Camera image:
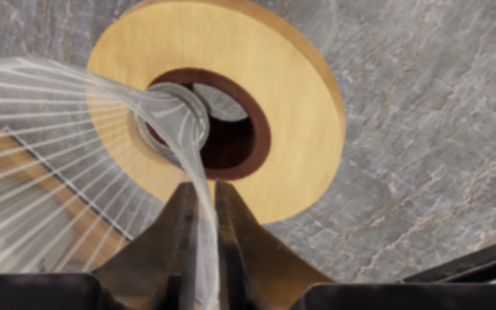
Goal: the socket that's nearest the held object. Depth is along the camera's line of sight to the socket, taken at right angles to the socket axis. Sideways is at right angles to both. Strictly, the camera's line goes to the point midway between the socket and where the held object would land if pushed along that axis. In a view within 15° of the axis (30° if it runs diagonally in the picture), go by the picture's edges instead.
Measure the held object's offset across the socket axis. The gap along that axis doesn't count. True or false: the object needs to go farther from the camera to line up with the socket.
True
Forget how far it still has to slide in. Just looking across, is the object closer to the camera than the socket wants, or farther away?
closer
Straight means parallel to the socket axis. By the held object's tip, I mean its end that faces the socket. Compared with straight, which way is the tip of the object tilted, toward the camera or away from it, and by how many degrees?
Away from the camera, 12°
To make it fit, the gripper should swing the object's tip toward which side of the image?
Left
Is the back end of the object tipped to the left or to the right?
left
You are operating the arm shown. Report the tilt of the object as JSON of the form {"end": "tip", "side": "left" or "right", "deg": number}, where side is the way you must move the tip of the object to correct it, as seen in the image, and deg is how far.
{"end": "tip", "side": "left", "deg": 6}
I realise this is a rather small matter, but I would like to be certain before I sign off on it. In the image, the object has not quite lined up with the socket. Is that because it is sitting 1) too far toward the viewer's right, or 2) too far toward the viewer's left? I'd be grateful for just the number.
2
